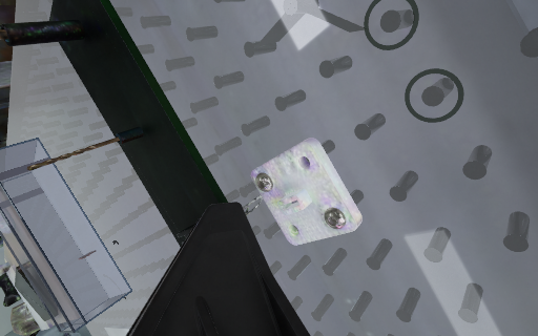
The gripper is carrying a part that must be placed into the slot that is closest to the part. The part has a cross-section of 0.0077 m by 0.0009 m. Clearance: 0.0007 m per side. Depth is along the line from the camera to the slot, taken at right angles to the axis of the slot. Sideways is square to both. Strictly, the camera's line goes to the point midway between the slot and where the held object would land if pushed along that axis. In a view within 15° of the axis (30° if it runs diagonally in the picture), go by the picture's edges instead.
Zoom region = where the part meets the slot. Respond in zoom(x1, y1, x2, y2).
zoom(220, 130, 330, 240)
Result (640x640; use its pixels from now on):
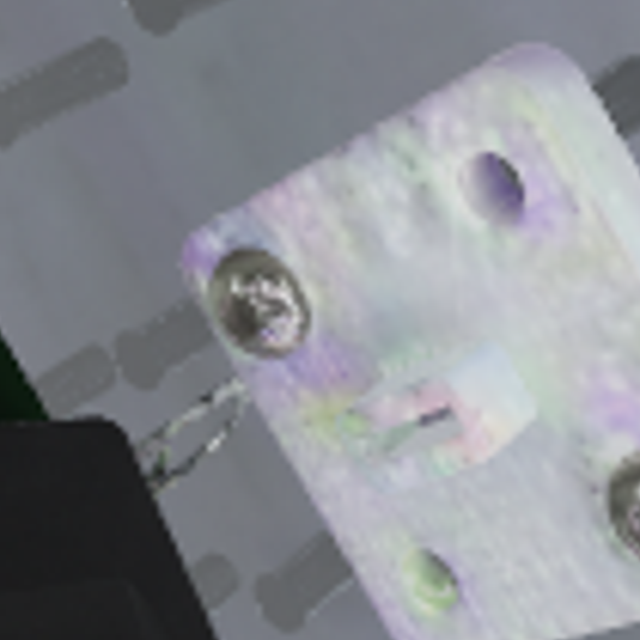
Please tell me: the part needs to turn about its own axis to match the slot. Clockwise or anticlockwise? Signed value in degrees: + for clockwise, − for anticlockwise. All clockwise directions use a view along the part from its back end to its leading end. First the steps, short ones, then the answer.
Across its leading end, its midline runs from (238, 398) to (248, 406)
Matched to the slot, that would run from (240, 396) to (246, 407)
So it's rolled about 30° anticlockwise
Final answer: 30
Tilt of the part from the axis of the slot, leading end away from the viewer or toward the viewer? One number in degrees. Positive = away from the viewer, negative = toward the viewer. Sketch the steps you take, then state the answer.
If it were straight, the part would be seen about 50° from end-on
It's seen about 50° from end-on
Its back end leans 50 - 50 = 0°
Final answer: 0
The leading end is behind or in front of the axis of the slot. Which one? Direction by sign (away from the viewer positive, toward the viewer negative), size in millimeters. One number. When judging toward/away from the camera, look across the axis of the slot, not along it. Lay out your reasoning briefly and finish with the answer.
Leading end at (243, 402), slot at (409, 437)
Gap along the axis ≈ 8.9 mm
Pushed straight in, it lands at (321, 346)
Its miss has a component of 15.3 px away from the viewer
Scale that way ≈ 9.69 px/mm
Offset = 15.3 / 9.69 = 1.6 mm
Final answer: 1.6
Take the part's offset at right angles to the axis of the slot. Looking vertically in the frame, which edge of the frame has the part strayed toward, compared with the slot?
The top edge
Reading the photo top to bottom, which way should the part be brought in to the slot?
Toward the bottom
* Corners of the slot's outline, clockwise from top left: (356, 441), (448, 405), (465, 433), (372, 468)
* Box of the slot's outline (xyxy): [356, 405, 465, 468]
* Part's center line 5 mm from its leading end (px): (195, 435)
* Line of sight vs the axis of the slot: 47°
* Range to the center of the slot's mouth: 13.2 cm
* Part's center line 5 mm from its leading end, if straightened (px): (195, 436)
